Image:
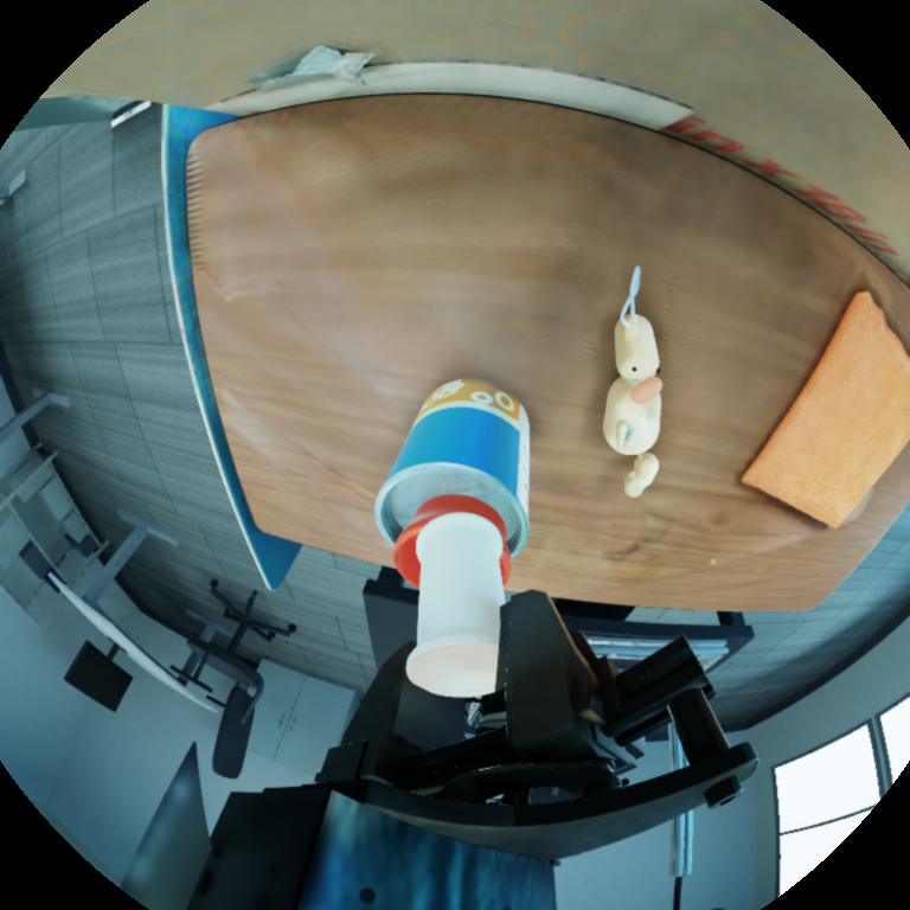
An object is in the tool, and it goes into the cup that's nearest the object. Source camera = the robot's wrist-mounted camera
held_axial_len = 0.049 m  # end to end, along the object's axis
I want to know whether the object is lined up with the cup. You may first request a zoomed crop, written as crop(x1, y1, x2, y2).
crop(270, 380, 620, 730)
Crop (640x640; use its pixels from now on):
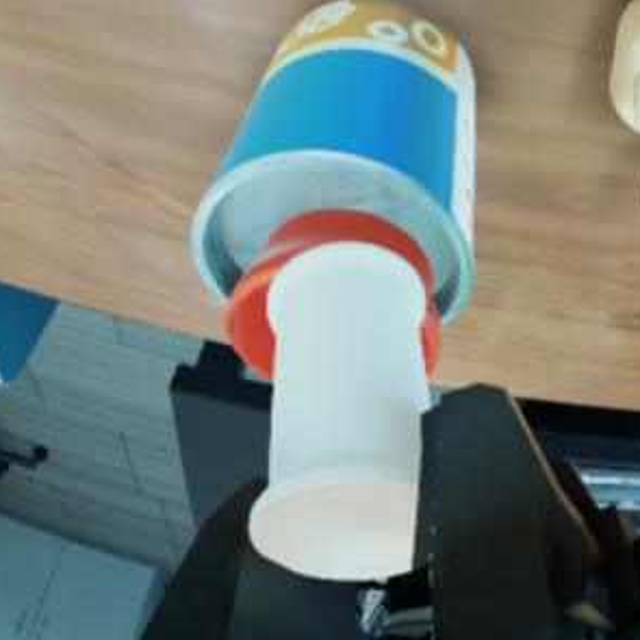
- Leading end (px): (346, 302)
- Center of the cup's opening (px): (330, 345)
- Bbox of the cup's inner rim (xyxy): [233, 277, 430, 399]
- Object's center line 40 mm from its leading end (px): (354, 483)
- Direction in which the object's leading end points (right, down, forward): [-0.02, -0.47, 0.88]
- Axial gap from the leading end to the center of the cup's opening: 0.005 m
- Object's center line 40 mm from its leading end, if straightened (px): (303, 497)
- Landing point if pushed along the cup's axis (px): (350, 282)

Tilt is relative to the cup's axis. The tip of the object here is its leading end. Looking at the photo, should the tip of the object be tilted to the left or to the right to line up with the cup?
To the right.

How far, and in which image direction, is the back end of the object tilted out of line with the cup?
10° to the right

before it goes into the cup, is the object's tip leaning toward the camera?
no

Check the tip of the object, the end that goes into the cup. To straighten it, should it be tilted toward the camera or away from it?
Toward the camera

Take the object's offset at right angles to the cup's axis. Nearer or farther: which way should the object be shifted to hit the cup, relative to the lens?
Farther

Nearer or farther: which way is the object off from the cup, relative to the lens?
Nearer
